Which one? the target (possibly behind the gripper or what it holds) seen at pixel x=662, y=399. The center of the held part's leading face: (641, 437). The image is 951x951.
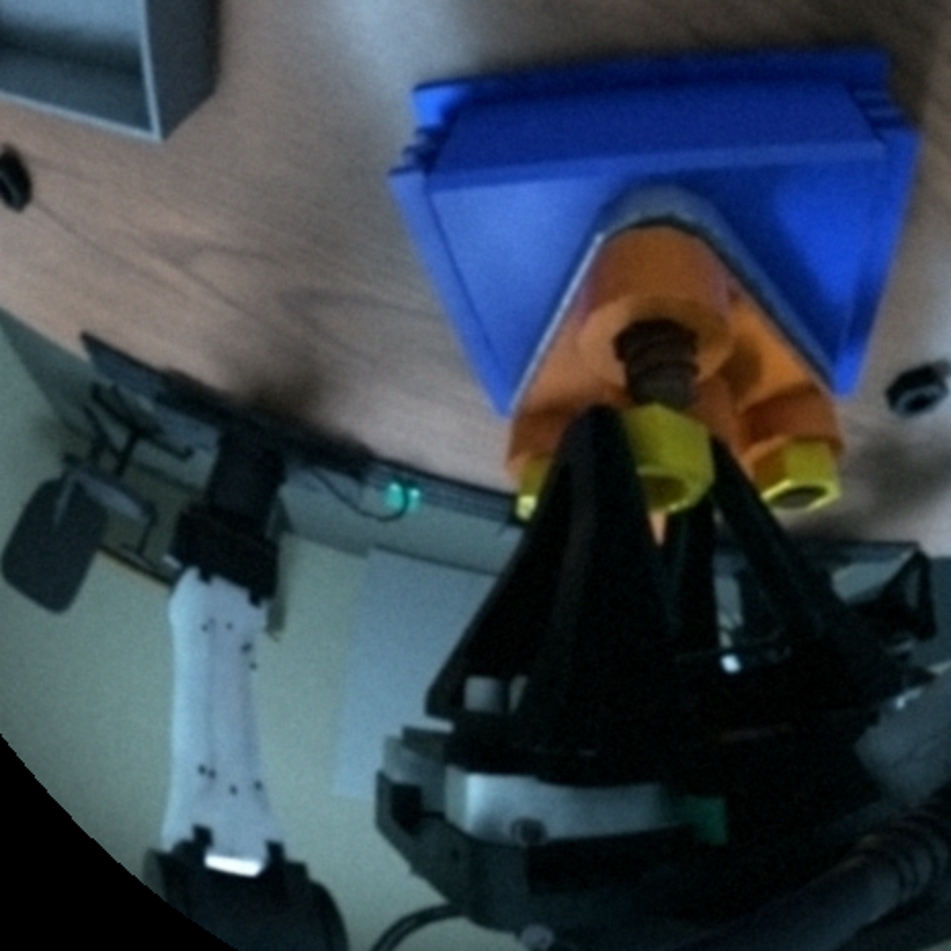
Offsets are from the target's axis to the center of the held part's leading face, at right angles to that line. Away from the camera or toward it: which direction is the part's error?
Away from the camera.

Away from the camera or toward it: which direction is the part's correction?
Toward the camera.

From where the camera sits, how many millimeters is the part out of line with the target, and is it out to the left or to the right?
6 mm, to the left

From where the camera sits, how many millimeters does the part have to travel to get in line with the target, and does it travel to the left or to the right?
6 mm, to the right

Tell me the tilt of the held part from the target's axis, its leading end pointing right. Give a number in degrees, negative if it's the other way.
-2.5

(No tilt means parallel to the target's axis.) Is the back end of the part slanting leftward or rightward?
It slants rightward.

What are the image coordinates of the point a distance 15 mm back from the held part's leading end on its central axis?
(644, 490)

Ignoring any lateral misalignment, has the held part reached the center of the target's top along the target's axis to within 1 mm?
no

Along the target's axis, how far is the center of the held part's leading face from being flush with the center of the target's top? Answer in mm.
8 mm

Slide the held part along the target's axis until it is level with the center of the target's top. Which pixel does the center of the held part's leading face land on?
(641, 413)

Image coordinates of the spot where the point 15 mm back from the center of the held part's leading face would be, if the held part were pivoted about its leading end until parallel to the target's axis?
(641, 490)
